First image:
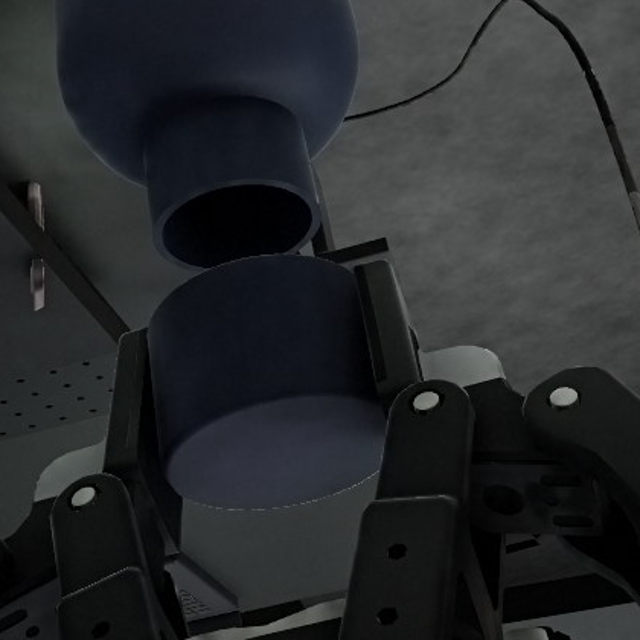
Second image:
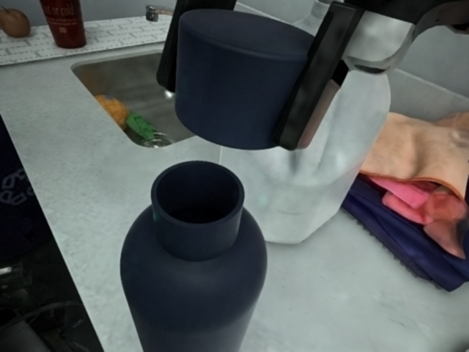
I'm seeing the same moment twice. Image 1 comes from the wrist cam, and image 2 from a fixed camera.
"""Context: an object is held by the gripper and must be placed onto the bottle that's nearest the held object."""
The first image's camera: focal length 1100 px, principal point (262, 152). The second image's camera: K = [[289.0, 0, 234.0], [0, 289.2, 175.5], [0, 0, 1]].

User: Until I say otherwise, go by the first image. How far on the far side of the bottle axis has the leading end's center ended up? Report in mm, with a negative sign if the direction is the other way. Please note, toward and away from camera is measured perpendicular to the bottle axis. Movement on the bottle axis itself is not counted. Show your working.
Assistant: The first image: leading end at (259, 319), bottle at (237, 228)
The second image: leading end at (236, 115), bottle at (198, 190)
Let g be the gap along the axis, d the offset away from the first image's camera, and s the offset to the right in the first image
s ≈ 1.4 mm
In the first image it looks 17.3 mm out along the axis: 0.84 g + 0.54 d = 17.3
In the second image it looks 26.5 mm out along the axis: 0.69 g - 0.46 d - 0.55 s = 26.5
Solving: g = 29.9 mm, d = -14.5 mm
=> -14.5
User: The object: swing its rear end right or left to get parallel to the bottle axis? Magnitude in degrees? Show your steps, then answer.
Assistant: Leading end at (259, 319)
20 mm back along its center line: (277, 415)
If it were straight, that would be at (276, 419)
The difference has a component of 1.5 px right
At about 5.69 px/mm, that's 1.5 / 5.69 = 0.3 mm
Its rear end leans asin(0.3 / 20) = 1° that way, so its leading end points left
=> 1° left
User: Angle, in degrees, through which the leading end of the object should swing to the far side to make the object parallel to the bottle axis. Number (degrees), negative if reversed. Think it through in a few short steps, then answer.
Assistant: Leading end at (259, 319)
20 mm back along its center line: (277, 415)
If it were straight, that would be at (276, 419)
The difference has a component of 3.6 px to the near side
At about 2.25 px/mm, that's 3.6 / 2.25 = 1.6 mm
Its rear end leans asin(1.6 / 20) = 5° that way, so its leading end points to the far side
=> -5
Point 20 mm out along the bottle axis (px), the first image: (251, 311)
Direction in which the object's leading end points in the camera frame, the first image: [-0.16, -0.74, 0.65]
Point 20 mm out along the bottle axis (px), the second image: (200, 150)
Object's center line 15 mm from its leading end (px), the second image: (244, 73)
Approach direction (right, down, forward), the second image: [-0.11, 0.73, 0.68]
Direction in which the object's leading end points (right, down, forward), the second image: [-0.18, 0.75, 0.64]
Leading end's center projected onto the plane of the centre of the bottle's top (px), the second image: (228, 177)
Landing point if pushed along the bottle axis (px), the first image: (237, 190)
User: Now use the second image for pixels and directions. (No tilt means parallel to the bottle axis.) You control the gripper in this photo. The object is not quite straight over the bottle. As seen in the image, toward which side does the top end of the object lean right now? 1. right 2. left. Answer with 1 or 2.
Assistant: 1
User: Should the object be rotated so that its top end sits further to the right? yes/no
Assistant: no
